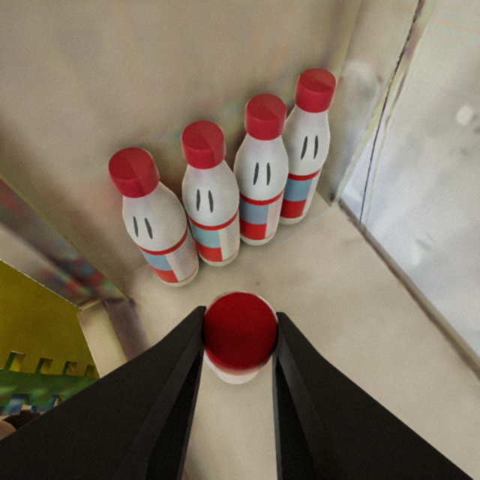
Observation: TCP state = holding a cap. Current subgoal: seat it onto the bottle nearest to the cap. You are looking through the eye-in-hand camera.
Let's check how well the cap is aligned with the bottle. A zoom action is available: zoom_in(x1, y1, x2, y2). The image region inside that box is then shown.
zoom_in(150, 260, 340, 450)
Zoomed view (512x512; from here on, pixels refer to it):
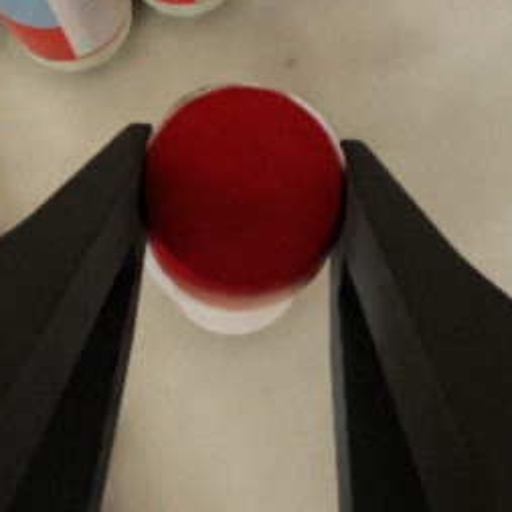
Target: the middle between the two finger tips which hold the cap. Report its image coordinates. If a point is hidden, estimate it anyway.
(243, 169)
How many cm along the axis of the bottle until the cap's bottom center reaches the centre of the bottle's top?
Hard to tell from nearly end-on: roughly 2 to 3.5 cm. A look from the side would settle it.
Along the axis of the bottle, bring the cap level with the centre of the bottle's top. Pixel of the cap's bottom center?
(242, 233)
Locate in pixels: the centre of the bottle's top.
(222, 149)
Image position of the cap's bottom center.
(241, 205)
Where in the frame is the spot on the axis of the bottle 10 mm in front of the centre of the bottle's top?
(220, 132)
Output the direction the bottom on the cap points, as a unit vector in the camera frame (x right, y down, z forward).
[-0.02, 0.45, 0.89]
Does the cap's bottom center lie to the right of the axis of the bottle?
yes
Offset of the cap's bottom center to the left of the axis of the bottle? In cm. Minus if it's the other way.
-0.3
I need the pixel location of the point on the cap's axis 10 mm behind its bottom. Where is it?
(242, 189)
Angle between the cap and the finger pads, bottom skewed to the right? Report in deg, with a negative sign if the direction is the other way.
0.3
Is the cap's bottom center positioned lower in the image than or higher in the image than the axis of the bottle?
lower
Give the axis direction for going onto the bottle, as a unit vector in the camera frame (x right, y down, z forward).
[0.00, 0.45, 0.89]
